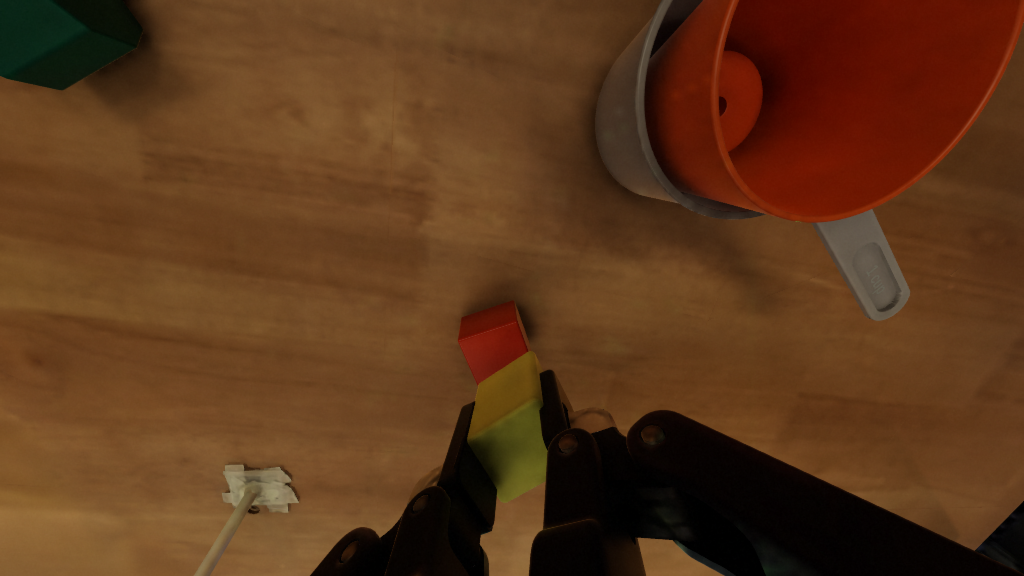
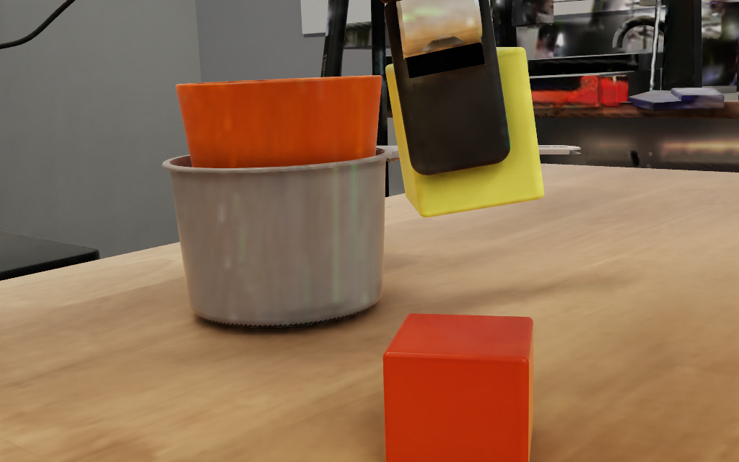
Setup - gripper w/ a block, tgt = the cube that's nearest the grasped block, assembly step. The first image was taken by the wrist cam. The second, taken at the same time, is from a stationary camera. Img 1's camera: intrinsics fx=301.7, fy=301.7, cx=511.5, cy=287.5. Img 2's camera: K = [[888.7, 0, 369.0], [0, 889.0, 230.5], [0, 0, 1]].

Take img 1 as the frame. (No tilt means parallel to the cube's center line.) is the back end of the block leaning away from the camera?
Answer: no
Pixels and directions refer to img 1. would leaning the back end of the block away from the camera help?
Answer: yes
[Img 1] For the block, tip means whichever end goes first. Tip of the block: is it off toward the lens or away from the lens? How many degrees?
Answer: Away from the lens, 6°
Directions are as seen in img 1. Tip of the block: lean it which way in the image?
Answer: Left
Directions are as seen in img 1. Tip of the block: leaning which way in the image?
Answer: Right
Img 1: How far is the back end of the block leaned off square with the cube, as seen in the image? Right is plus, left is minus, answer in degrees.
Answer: -5°
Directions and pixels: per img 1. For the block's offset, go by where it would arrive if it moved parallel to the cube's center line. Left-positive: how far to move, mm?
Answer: 8 mm
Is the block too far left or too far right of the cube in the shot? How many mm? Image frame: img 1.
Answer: Right, 8 mm
